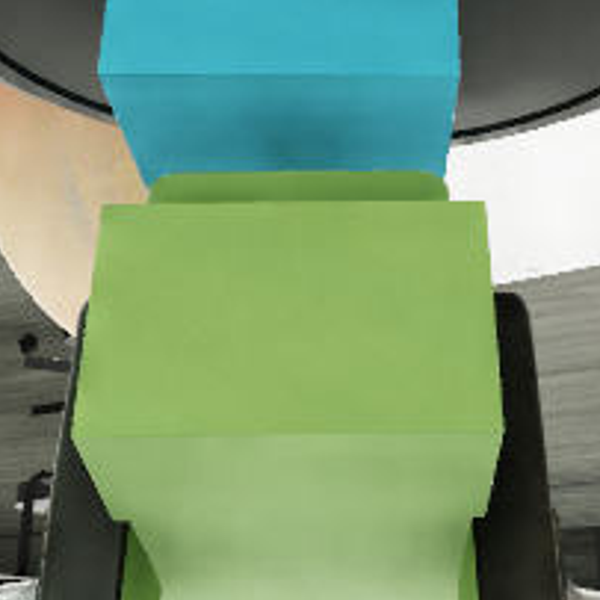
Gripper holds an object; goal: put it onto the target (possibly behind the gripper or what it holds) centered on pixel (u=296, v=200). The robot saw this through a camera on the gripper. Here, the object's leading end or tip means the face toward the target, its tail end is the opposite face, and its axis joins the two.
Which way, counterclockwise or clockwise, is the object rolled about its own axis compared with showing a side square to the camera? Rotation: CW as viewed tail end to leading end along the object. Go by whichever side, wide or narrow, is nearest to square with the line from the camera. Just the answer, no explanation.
Counterclockwise
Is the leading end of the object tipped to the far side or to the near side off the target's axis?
Far side
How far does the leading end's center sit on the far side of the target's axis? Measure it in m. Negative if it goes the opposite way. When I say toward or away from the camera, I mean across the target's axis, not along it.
-0.0006
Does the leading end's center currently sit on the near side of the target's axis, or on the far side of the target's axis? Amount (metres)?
Near side, 0.0006 m
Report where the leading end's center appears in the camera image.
(309, 312)
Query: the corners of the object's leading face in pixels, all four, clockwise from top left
(143, 170), (450, 166), (428, 413), (208, 416)
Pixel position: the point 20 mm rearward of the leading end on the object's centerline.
(305, 513)
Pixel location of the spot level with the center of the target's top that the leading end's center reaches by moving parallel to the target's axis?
(312, 198)
